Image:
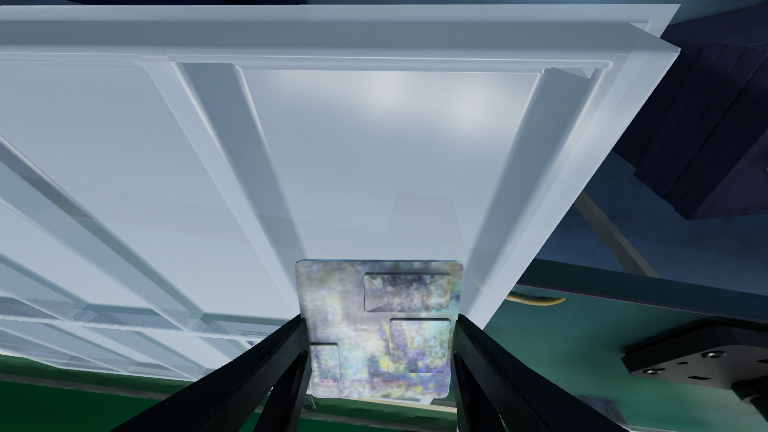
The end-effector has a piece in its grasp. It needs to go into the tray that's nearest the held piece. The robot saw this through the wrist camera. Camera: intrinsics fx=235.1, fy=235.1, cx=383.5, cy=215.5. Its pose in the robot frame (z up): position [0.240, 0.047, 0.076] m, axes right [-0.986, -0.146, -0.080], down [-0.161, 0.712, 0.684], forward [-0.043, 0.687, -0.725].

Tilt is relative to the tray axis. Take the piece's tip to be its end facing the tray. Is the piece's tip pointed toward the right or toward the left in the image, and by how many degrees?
Toward the left, 3°
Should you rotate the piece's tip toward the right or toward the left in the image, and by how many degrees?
Toward the right, 3°
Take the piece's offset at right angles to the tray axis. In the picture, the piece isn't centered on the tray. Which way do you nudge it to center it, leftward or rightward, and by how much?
Leftward, 1 mm
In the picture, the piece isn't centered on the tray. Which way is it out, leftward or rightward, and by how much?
Rightward, 1 mm
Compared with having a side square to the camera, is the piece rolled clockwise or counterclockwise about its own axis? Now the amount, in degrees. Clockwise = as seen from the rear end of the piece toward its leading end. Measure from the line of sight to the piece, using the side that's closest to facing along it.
counterclockwise, 1°
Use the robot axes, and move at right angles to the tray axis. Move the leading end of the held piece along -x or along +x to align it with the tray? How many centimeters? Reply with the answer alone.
+x, 0.1 cm
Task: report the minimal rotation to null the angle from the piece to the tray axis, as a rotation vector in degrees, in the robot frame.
[-25, 0, 0]
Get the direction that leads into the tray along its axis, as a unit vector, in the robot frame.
[0.00, 0.00, -1.00]
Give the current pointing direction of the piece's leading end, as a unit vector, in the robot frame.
[0.01, 0.42, -0.91]
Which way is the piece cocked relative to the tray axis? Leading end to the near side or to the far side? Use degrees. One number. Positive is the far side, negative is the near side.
25
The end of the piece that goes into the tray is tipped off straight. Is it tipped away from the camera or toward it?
away
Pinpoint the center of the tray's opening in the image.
(382, 284)
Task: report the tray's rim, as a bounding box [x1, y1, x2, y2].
[173, 60, 607, 354]
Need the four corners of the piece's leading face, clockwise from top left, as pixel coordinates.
(294, 258), (464, 259), (447, 396), (312, 395)
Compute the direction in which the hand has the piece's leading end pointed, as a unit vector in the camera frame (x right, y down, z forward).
[0.00, -0.32, 0.95]
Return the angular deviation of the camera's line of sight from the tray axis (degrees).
60°
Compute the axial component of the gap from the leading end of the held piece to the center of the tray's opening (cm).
2.1 cm
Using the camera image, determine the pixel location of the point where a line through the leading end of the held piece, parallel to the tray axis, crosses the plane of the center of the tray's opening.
(383, 285)
